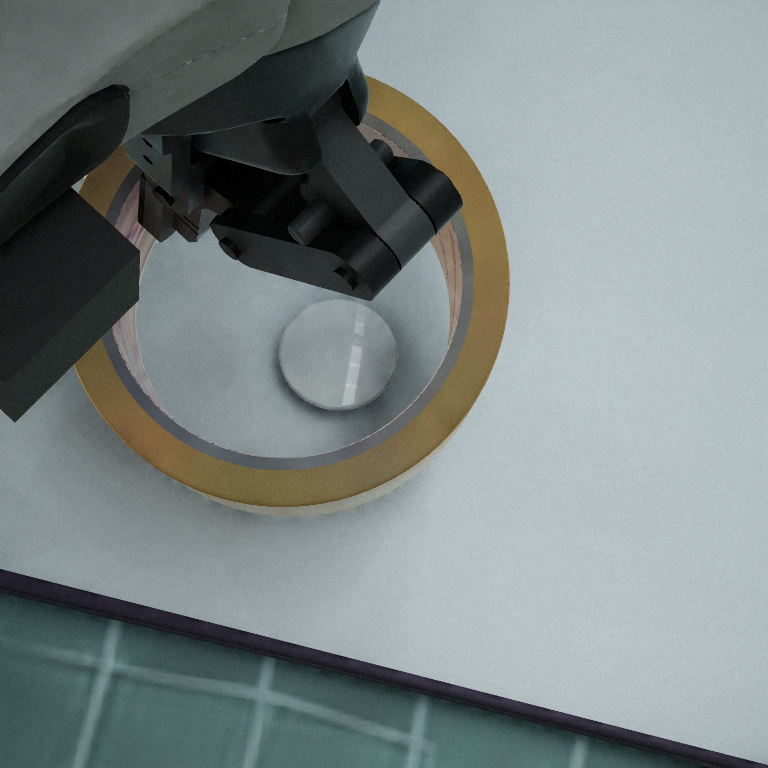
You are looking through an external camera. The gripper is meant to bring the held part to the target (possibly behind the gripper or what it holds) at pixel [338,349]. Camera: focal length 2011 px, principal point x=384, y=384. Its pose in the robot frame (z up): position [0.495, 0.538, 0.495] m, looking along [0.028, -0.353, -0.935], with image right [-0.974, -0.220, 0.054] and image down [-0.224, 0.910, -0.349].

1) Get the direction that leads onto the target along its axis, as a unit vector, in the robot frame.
[0.00, 0.00, -1.00]
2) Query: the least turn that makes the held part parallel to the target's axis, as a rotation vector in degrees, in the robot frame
[15, 1, 0]
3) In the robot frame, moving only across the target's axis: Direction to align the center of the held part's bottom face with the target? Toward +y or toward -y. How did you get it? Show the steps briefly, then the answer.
Move to the right ≈ 11.5 mm, along [-0.98, -0.18, 0.00]
Move further from the camera ≈ 0.4 mm, along [0.18, -0.98, 0.00]
y: 11.5 × -0.18 + 0.4 × -0.98 = -2.5 mm
Final answer: -y
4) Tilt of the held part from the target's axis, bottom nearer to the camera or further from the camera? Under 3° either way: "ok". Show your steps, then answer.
If it were straight, the held part would be seen about 22° from end-on
It's seen about 8° from end-on
Its top leans 22 - 8 = 14° nearer to the camera, so its bottom points further from the camera
Final answer: further
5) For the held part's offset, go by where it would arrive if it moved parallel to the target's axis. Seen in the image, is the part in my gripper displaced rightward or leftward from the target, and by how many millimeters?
Leftward, 11.5 mm
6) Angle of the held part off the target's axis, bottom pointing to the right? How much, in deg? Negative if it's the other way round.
2
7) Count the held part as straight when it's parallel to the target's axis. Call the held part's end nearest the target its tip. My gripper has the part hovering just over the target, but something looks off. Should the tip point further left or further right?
Further left.
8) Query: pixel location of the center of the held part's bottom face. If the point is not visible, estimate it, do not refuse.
x=293, y=316
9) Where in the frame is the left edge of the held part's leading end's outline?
x=93, y=305
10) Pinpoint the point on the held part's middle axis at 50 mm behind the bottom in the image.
x=285, y=284
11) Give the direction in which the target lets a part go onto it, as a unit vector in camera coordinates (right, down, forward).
[-0.05, 0.35, 0.94]
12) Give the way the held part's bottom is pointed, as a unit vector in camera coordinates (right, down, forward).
[-0.01, 0.10, 0.99]
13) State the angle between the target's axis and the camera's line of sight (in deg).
22°
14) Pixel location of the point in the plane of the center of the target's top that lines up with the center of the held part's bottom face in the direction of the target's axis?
x=292, y=347
